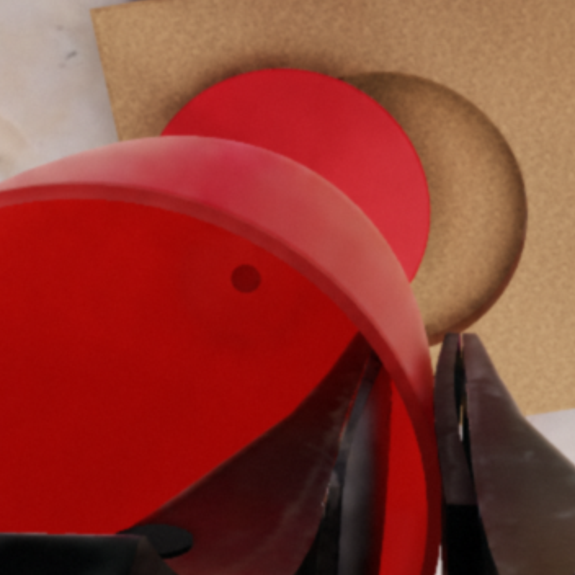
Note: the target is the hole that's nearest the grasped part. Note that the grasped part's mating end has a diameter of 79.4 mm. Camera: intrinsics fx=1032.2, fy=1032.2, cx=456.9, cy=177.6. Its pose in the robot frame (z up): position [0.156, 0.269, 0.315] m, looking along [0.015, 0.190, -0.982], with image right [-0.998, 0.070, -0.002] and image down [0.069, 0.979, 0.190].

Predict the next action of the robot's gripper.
Shift the grasped part 26 mm to the right and 3 mm toward the bottom of the picture. Then guide it straight in.

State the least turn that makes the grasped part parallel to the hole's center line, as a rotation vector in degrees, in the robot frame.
[0, 1, 0]

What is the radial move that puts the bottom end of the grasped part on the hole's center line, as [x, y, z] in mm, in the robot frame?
[-25.9, 4.4, 0.0]

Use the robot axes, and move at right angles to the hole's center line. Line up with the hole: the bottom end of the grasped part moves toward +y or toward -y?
+y

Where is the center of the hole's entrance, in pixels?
[382, 216]

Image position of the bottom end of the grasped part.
[286, 211]

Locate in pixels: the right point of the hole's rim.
[527, 216]

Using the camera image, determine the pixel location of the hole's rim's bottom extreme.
[384, 354]

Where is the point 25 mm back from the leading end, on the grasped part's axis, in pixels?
[272, 233]

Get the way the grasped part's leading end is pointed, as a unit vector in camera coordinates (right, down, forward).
[-0.02, -0.19, 0.98]

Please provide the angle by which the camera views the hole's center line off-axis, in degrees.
14

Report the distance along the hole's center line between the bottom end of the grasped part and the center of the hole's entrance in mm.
Unclear from nearly end-on: about 0 to 18 mm. A side view would help.

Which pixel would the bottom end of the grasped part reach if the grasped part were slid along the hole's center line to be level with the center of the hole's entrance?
[289, 207]
